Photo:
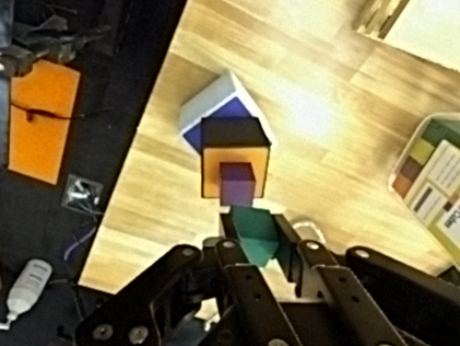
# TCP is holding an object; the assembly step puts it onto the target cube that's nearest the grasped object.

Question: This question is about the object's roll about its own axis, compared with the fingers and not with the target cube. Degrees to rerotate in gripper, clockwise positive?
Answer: -9.8°

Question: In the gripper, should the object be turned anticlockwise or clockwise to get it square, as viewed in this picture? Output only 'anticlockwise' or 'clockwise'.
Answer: anticlockwise

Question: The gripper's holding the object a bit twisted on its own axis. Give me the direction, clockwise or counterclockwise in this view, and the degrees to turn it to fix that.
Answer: Counterclockwise, 9.8°

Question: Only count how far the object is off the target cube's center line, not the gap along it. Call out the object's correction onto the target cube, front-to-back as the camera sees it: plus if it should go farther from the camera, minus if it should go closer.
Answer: +1.9 mm

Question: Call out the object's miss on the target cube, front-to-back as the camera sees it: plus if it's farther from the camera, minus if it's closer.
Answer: -1.9 mm

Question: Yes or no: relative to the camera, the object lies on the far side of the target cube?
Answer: No

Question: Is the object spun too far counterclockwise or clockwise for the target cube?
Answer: Clockwise

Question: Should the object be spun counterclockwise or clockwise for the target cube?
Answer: Counterclockwise

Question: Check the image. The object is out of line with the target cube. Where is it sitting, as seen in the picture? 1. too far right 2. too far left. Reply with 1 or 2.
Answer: 1

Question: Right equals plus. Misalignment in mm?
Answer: 1.8 mm

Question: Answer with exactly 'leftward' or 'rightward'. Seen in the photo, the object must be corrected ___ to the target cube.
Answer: leftward
